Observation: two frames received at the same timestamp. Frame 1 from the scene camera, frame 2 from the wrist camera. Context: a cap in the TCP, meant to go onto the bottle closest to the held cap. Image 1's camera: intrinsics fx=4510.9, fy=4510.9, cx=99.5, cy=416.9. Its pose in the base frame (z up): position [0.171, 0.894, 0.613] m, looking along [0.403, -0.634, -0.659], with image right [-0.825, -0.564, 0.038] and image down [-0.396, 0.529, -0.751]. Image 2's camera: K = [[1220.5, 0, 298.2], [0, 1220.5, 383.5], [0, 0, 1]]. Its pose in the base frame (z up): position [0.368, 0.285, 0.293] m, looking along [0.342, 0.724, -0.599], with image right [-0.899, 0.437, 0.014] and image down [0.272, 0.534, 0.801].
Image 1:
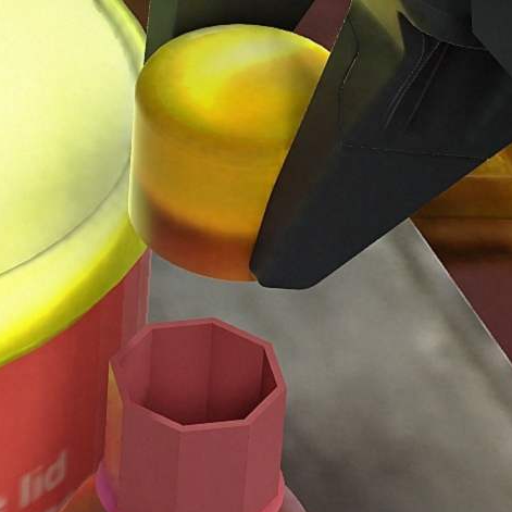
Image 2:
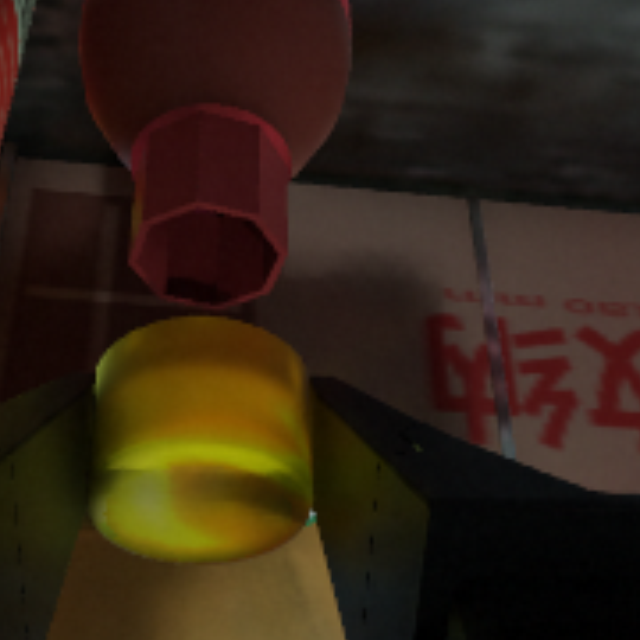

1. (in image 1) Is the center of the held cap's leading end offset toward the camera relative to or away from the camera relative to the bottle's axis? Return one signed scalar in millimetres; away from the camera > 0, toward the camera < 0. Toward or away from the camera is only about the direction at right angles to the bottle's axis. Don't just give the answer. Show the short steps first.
Image 1: leading end at (236, 220), bottle at (197, 373)
Image 2: leading end at (203, 375), bottle at (207, 258)
Let g be the gap along the axis, d the offset away from image 1's camera, and s the offset to the right in image 1
s ≈ 4.4 mm
In image 1 it looks 24.3 mm out along the axis: 0.76 g + 0.65 d = 24.3
In image 2 it looks 18.8 mm out along the axis: 0.74 g - 0.32 d - 0.6 s = 18.8
Solving: g = 30.0 mm, d = 2.3 mm
Answer: 2.3
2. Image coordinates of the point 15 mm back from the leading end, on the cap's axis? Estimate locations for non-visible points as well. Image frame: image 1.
(242, 144)
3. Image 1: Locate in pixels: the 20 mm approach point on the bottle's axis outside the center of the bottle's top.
(204, 277)
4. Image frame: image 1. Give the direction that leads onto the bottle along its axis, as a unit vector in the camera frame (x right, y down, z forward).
[-0.04, 0.75, 0.66]
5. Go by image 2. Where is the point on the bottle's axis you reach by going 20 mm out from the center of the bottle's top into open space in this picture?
(204, 345)
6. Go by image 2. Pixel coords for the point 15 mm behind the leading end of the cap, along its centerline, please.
(201, 452)
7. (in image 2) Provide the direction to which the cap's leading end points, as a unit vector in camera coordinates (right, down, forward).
[-0.02, -0.80, 0.60]
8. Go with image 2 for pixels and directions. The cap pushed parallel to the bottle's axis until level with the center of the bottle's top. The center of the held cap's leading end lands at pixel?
(209, 239)
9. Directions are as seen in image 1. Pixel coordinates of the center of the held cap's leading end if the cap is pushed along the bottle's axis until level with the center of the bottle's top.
(226, 366)
